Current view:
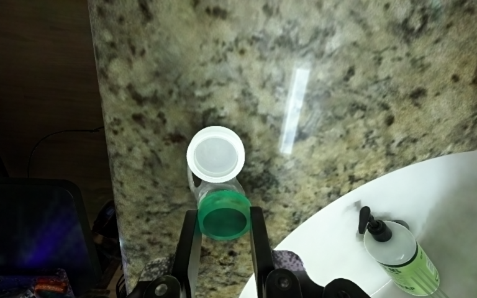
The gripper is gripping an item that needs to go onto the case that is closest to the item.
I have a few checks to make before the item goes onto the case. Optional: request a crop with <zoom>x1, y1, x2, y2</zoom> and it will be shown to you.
<zoom>170, 140, 270, 240</zoom>
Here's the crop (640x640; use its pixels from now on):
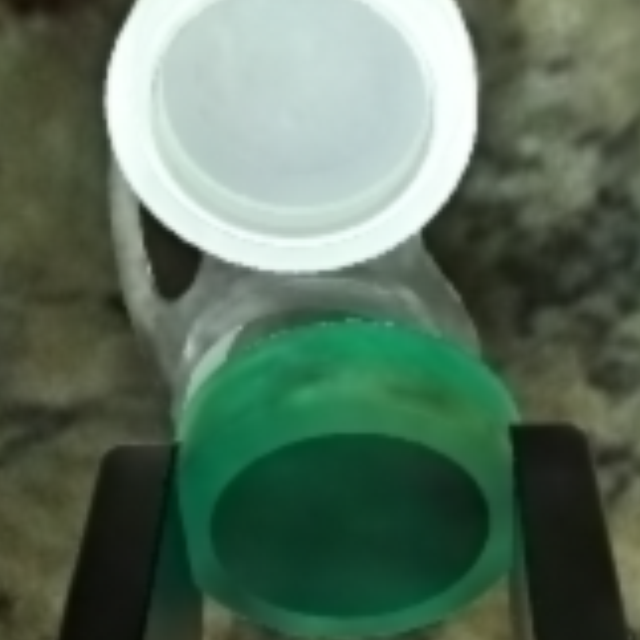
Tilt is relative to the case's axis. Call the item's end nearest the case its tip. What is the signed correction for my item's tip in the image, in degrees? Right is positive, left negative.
2°
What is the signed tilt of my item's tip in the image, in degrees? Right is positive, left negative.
-2°
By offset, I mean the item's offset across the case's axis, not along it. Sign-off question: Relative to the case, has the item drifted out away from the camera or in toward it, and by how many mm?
In toward the camera, 1.7 mm
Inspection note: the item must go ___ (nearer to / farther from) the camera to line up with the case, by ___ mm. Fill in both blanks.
Farther from, 1.7 mm
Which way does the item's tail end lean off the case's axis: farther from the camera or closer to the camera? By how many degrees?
9° farther
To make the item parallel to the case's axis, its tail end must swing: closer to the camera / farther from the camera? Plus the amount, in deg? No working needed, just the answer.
9° closer
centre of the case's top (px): [314, 418]
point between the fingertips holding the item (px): [353, 523]
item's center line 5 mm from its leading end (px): [350, 491]
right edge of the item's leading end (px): [519, 448]
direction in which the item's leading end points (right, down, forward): [-0.06, -0.52, 0.85]
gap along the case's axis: 5.9 mm
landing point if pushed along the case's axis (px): [352, 405]
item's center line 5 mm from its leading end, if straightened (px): [349, 485]
